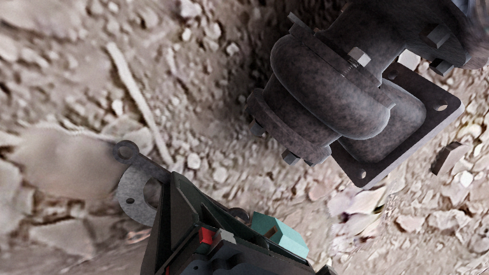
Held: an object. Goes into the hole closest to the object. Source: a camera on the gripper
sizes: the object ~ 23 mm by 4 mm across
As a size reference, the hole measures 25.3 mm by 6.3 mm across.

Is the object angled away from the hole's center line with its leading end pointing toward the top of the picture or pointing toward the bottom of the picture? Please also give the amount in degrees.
2.3 degrees down
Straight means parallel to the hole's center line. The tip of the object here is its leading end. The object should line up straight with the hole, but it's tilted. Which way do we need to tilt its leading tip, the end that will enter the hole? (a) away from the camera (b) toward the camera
a
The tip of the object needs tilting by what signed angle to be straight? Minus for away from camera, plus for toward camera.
-15.1°
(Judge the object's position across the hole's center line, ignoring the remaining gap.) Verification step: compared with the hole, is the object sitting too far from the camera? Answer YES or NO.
NO
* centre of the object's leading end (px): (244, 226)
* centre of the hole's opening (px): (265, 238)
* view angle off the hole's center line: 44.0 degrees
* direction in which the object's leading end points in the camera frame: [0.77, 0.57, 0.27]
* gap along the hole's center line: 34 mm
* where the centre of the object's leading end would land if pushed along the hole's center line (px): (269, 239)
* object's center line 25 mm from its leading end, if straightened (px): (224, 214)
